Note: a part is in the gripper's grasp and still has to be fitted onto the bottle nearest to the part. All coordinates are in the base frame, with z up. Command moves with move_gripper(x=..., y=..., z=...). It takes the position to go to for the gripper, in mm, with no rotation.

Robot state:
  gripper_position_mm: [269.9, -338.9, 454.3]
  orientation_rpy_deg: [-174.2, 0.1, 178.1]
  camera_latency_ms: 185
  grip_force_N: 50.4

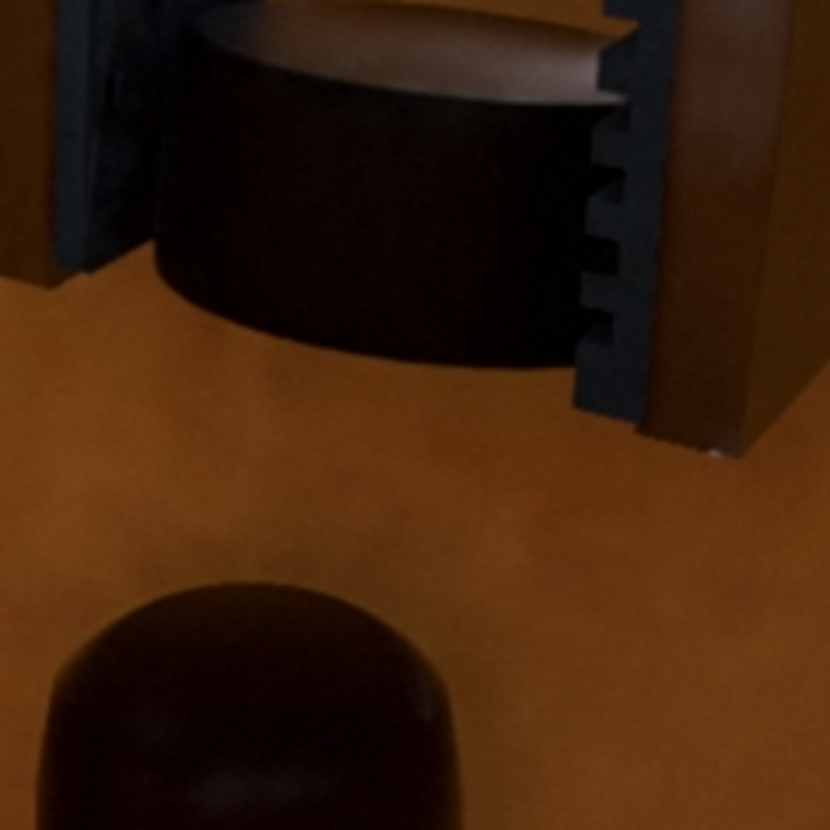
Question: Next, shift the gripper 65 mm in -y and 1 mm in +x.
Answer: move_gripper(x=270.9, y=-403.9, z=454.3)
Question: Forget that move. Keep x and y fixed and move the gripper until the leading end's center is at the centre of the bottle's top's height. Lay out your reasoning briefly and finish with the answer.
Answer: Now at [269.9, -338.9, 454.3]
Move by [0.0, 0.0, -25.3]
x: 269.9 + 0.0 = 269.9
y: -338.9 + 0.0 = -338.9
z: 454.3 - 25.3 = 429.0
So: move_gripper(x=269.9, y=-338.9, z=429.0)
